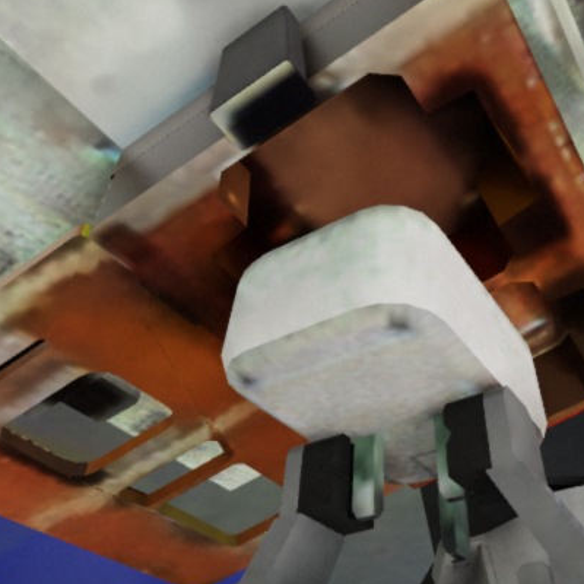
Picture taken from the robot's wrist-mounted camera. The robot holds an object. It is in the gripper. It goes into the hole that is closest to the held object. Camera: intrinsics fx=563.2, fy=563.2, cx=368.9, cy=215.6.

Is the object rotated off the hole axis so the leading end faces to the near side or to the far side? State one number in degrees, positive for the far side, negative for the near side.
-5.7

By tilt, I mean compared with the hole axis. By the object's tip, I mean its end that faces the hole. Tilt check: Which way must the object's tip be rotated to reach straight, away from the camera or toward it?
The tip must be rotated 5.7° away from the camera.

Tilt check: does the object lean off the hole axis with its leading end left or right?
Right

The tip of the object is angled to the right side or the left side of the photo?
It is angled to the right side.

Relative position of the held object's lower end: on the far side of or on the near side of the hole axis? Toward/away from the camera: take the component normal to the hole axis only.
Far side

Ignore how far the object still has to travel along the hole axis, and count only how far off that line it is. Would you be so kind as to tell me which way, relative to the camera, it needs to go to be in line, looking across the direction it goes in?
Toward the camera

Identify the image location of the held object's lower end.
(393, 313)

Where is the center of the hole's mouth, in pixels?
(378, 227)

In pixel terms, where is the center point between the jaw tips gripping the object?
(405, 423)

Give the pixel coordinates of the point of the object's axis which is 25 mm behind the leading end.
(394, 396)

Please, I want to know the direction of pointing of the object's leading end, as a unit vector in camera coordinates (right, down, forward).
[0.01, -0.68, 0.73]

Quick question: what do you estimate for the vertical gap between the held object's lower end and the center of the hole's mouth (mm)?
26.9

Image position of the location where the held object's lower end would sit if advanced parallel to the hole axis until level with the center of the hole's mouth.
(378, 252)
